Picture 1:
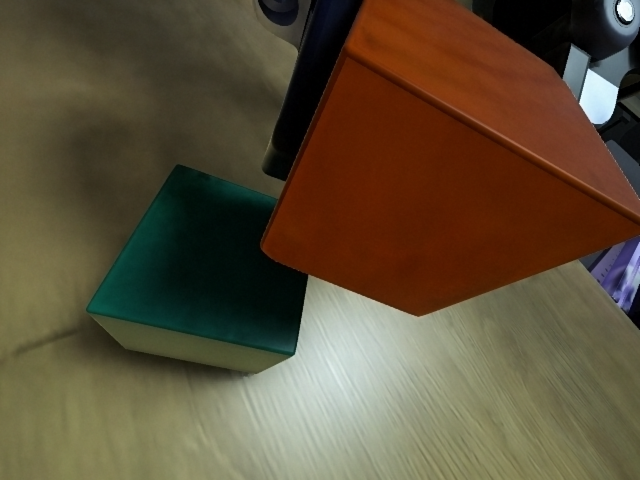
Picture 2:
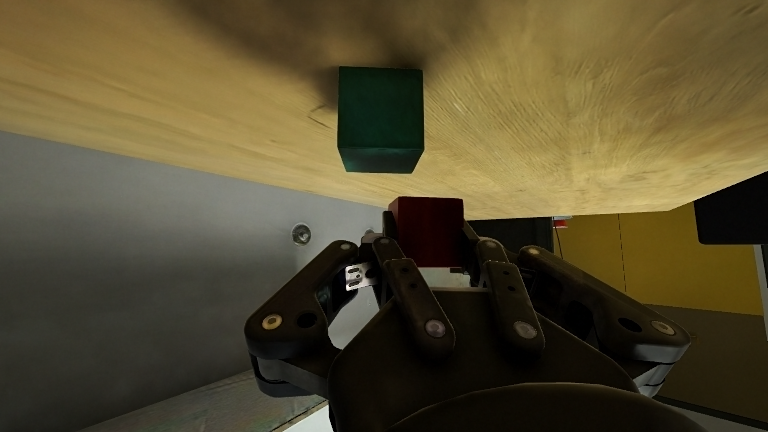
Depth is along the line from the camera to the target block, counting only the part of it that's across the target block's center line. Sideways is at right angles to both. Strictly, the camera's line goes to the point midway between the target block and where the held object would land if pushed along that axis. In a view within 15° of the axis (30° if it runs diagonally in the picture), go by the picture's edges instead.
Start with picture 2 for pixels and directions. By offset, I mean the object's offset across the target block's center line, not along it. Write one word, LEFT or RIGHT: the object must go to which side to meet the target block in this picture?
LEFT
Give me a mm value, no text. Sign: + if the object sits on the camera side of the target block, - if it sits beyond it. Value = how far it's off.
2
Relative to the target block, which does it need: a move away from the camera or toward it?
away
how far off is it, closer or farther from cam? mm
closer, 2 mm
